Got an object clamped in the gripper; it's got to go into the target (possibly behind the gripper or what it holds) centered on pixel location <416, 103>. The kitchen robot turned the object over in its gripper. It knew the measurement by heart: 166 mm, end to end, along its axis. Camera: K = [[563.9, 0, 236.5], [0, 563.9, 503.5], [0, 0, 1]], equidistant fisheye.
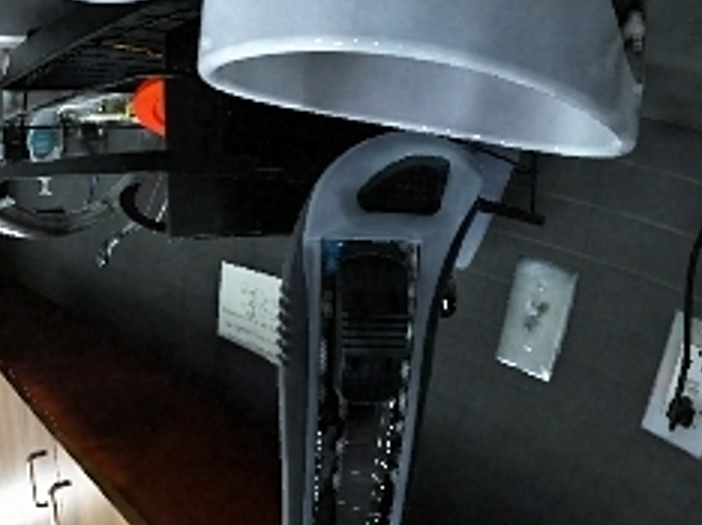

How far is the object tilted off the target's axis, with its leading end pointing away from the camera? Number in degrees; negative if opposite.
1.2

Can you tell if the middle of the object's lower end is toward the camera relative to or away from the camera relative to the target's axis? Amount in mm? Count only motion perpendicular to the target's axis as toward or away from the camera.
Can't tell exactly from this view: somewhere between 0.0 mm and 17.0 mm away. I'd look again from closer, or from another side.

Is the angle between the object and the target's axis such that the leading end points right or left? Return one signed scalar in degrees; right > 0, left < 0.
-5.1
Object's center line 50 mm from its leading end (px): [400, 344]
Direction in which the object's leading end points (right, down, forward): [-0.01, -0.86, -0.51]
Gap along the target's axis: 5.2 mm
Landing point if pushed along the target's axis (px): [414, 110]
